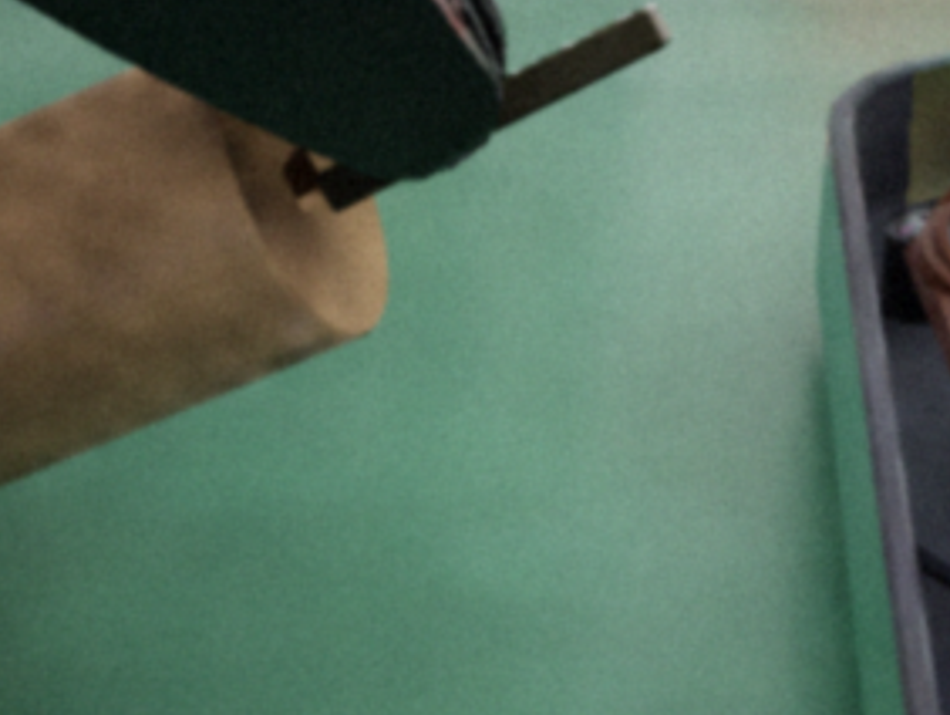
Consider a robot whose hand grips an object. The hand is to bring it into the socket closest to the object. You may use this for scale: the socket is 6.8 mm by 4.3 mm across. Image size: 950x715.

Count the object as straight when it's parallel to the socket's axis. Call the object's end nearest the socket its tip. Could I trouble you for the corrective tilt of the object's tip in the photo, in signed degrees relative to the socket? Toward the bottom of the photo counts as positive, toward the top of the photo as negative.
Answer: -4°

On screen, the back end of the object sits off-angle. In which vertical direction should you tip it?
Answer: Down

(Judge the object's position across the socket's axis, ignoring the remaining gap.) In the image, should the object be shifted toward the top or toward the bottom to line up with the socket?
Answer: Toward the top

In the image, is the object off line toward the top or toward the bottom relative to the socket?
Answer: Toward the bottom

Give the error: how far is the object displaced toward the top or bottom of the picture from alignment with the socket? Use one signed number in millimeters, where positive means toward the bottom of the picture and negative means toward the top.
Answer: +2 mm

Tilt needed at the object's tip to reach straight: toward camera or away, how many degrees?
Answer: Away, 8°

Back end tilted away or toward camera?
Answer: away

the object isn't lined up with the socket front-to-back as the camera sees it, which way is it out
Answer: forward, toward the camera

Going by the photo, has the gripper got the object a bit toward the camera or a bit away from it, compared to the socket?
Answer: A bit toward the camera, 4 mm.

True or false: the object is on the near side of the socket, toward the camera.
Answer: True
